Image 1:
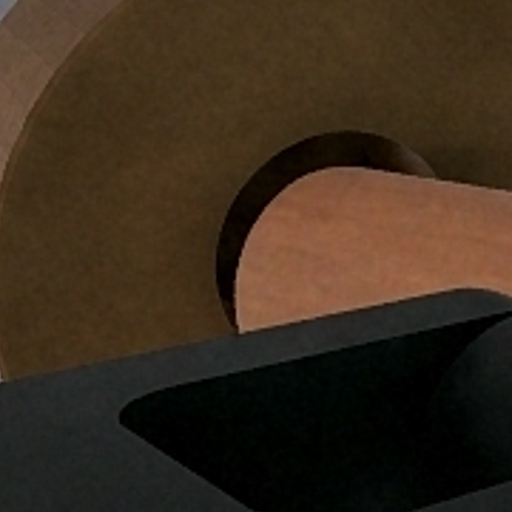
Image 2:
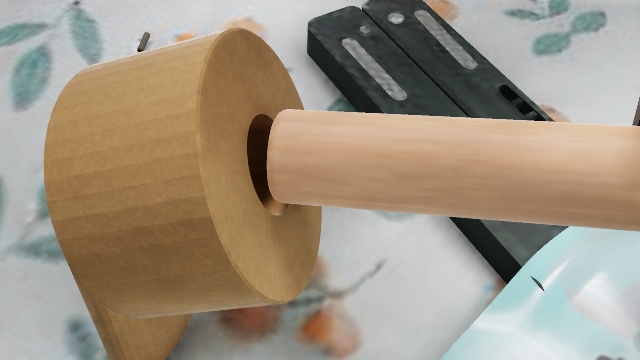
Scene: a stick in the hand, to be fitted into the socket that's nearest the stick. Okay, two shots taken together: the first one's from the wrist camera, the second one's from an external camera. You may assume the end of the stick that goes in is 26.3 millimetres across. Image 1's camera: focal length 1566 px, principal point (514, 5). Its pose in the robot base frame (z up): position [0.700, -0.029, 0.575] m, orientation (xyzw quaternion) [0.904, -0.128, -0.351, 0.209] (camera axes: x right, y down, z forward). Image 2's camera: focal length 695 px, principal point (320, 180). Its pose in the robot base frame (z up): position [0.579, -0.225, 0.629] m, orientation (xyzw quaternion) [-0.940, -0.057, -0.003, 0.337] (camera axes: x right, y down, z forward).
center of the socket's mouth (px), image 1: (340, 254)
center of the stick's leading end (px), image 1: (324, 278)
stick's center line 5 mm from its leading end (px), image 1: (350, 285)
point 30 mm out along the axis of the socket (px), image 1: (438, 332)
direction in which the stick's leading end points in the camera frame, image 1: [-0.66, -0.02, 0.75]
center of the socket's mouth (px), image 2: (270, 164)
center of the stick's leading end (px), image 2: (276, 155)
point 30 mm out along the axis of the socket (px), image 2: (371, 146)
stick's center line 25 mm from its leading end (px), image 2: (365, 161)
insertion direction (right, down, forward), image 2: [-0.93, 0.16, 0.34]
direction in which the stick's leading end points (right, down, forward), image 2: [-0.98, -0.07, 0.16]
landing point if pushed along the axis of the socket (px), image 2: (266, 157)
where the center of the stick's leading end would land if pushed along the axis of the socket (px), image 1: (315, 270)
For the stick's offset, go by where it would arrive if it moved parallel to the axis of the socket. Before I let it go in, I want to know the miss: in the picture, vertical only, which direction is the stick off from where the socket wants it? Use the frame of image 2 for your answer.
Up
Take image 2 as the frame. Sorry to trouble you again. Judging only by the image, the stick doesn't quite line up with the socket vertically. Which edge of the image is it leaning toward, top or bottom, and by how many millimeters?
Top, 2.2 mm
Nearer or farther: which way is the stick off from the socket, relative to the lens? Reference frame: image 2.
Nearer
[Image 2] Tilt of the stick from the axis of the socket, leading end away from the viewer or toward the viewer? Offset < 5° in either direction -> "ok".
toward
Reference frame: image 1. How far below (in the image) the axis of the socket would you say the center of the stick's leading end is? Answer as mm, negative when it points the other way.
1.6
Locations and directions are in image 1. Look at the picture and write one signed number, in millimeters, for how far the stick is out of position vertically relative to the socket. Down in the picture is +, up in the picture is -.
+1.6 mm
